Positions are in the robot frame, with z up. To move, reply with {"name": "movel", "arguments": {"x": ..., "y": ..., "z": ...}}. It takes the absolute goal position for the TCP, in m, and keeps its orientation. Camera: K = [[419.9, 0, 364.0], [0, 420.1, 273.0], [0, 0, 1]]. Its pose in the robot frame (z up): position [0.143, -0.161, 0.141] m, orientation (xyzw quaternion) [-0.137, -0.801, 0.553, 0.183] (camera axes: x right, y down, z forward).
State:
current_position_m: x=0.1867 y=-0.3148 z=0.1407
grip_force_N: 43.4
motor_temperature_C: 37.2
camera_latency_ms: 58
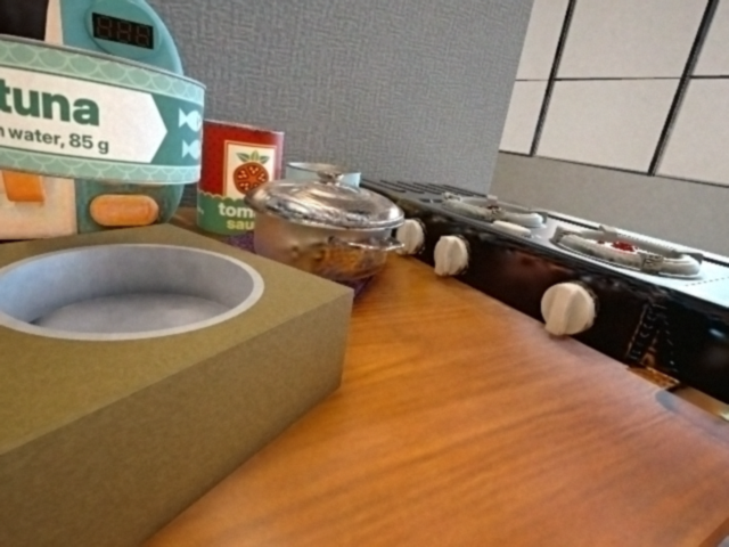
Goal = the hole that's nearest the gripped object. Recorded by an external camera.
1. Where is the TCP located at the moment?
x=0.1867 y=-0.3148 z=0.1407
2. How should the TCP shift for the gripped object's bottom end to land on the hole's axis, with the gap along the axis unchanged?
{"name": "movel", "arguments": {"x": 0.1742, "y": -0.2867, "z": 0.1407}}
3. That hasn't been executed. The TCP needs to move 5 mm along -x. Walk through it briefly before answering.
Now at x=0.1867 y=-0.3148 z=0.1407
Move by x=-0.0050 y=0.0000 z=0.0000
x: 0.1867 - 0.0050 = 0.1817
y: -0.3148 + 0.0000 = -0.3148
z: 0.1407 + 0.0000 = 0.1407
Answer: {"name": "movel", "arguments": {"x": 0.1817, "y": -0.3148, "z": 0.1407}}
